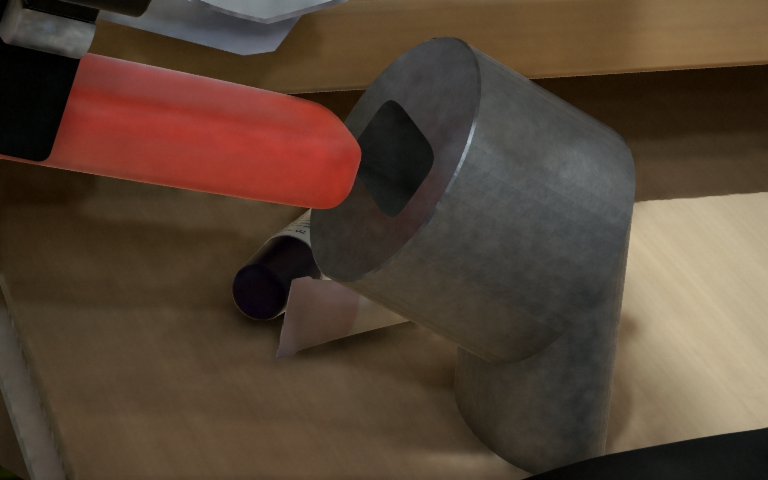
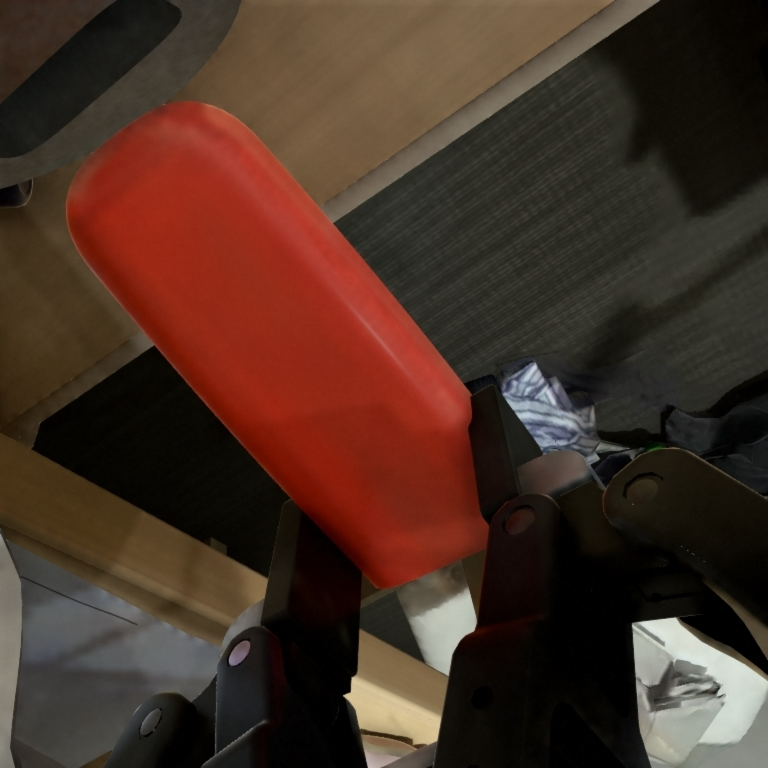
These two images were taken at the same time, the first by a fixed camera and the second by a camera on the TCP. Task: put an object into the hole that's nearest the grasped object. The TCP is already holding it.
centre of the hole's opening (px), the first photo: [391, 157]
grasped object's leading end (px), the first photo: [349, 160]
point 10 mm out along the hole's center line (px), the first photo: [358, 138]
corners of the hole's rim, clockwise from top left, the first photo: [391, 90], [439, 157], [391, 226], [345, 156]
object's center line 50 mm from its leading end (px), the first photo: [149, 122]
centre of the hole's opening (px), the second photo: [72, 83]
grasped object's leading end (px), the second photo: [114, 135]
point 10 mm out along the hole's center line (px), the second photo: [111, 139]
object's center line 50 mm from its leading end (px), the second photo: [302, 354]
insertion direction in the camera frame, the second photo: [-0.55, -0.82, -0.15]
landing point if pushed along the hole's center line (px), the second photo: [86, 93]
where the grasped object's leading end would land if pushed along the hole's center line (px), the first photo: [375, 174]

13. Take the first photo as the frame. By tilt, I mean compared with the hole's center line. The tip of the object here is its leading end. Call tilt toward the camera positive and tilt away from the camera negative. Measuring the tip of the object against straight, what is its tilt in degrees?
+4°

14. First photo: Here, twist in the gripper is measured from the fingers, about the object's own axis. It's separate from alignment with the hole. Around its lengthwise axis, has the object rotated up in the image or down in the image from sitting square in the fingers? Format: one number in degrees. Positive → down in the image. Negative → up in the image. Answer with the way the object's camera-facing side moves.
-3

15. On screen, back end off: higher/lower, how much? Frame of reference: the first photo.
Lower, 17°

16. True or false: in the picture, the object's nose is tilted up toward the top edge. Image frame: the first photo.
True

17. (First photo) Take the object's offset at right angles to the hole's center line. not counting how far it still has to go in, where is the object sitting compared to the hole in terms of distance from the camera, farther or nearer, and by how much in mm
farther, 3 mm

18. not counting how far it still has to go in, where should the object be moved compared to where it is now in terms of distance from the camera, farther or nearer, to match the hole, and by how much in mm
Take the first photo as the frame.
nearer, 3 mm

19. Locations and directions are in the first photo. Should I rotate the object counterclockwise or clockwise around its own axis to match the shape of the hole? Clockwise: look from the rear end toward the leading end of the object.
clockwise

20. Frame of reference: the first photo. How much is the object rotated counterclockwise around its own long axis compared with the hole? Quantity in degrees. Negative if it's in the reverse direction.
+2

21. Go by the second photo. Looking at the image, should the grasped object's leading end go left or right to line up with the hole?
left

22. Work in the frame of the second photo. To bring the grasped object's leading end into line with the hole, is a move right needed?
no
